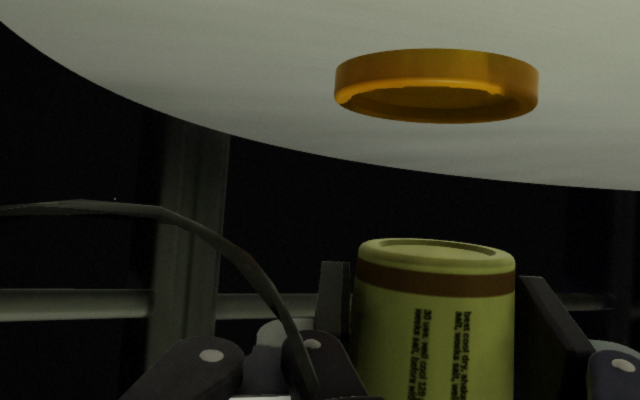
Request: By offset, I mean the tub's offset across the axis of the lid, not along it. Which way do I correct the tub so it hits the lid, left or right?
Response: left

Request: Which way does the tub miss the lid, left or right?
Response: right

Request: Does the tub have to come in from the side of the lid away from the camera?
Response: No

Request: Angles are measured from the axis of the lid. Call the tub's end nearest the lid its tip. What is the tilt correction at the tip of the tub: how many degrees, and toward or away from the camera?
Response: 7.4° away from the camera

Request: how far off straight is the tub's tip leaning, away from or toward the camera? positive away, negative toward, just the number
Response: -7.4°
